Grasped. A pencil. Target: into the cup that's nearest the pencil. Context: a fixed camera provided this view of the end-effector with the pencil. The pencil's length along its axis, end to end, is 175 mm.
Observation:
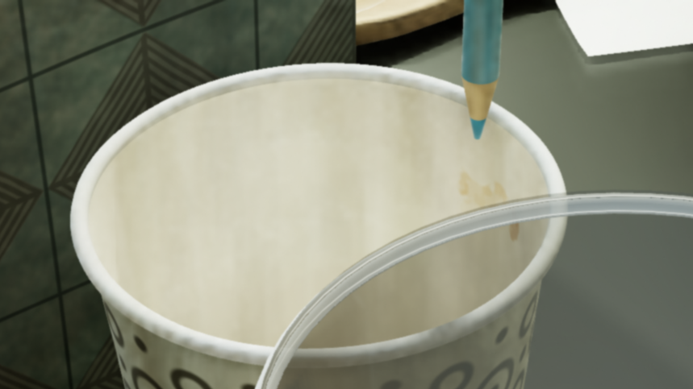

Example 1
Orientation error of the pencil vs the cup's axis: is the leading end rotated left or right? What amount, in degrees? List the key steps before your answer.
Leading end at (477, 138)
20 mm back along its center line: (481, 47)
If it were straight, that would be at (478, 47)
The difference has a component of 2.8 px right
At about 5.58 px/mm, that's 2.8 / 5.58 = 0.5 mm
Its top leans asin(0.5 / 20) = 1° that way, so its leading end points left
Final answer: 1° left

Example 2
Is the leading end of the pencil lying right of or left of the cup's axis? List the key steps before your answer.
Leading end at (477, 138), cup at (318, 197)
Gap along the axis ≈ 0.8 mm
Pushed straight in, it lands at (477, 142)
Its miss has a component of 159.2 px right
Scale that way ≈ 5.49 px/mm
Offset = 159.2 / 5.49 = 29.0 mm
Final answer: right

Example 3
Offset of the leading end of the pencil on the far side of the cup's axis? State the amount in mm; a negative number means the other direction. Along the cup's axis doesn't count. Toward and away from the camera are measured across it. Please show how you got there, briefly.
Leading end at (477, 138), cup at (318, 197)
Gap along the axis ≈ 0.8 mm
Pushed straight in, it lands at (477, 142)
Its miss has a component of 53.3 px away from the camera
Scale that way ≈ 3.21 px/mm
Offset = 53.3 / 3.21 = 16.6 mm
Final answer: 16.6

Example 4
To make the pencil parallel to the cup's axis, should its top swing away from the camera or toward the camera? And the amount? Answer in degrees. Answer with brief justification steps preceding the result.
If it were straight, the pencil would be seen about 55° from end-on
It's seen about 55° from end-on
Its top leans 55 - 55 = 0°
Final answer: 0°

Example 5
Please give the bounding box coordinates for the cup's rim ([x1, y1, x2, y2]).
[87, 69, 551, 346]

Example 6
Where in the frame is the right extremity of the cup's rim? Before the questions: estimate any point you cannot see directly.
(552, 195)

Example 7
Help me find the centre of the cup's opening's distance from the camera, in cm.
43.0 cm

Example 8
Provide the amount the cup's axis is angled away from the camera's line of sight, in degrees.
53
